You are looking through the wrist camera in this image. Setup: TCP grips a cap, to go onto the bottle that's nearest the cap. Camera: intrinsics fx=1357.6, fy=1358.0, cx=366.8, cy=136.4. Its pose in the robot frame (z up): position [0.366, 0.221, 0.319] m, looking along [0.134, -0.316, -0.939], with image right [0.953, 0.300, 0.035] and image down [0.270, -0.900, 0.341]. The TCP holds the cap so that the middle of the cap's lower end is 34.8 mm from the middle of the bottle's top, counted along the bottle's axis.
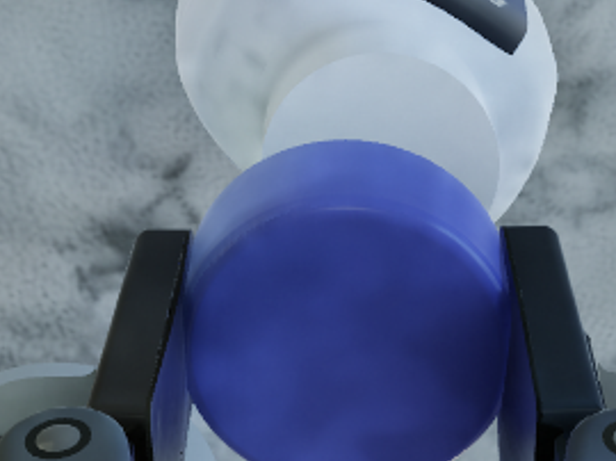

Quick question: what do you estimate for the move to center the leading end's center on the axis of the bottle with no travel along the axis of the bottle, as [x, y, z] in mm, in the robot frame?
[4.6, 3.2, 0.0]
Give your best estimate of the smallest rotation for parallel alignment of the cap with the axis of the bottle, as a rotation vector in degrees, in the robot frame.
[-4, 0, 0]
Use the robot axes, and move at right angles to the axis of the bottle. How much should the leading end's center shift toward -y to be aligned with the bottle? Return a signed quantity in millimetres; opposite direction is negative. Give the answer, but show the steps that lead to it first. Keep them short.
Move to the right ≈ 5.4 mm, along [0.93, 0.37, 0.00]
Move further from the camera ≈ -1.2 mm, along [0.37, -0.93, 0.00]
y: 5.4 × 0.37 + -1.2 × -0.93 = 3.1 mm
Answer: -3.1
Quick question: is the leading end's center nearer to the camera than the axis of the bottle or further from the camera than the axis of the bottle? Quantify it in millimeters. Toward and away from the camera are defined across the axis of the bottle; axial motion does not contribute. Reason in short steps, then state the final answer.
Leading end at [348, 287], bottle at [379, 170]
Gap along the axis ≈ 34.8 mm
Pushed straight on, it lands at [343, 181]
Its miss has a component of 7.8 px further from the camera
Scale that way ≈ 6.37 px/mm
Offset = 7.8 / 6.37 = 1.2 mm
Answer: 1.2 mm further
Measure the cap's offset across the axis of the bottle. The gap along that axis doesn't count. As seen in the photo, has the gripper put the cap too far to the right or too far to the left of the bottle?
It has put it too far to the left.
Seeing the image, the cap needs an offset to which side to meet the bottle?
The right
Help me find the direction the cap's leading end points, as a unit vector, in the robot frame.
[0.01, 0.07, -1.00]
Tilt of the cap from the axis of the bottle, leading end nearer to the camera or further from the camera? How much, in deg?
4° nearer
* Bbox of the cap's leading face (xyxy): [188, 137, 509, 422]
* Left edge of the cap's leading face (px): [186, 298]
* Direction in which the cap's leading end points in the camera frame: [-0.01, -0.40, 0.92]
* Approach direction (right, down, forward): [-0.04, -0.34, 0.94]
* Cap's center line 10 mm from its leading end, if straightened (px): [350, 325]
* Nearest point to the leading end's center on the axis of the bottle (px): [392, 274]
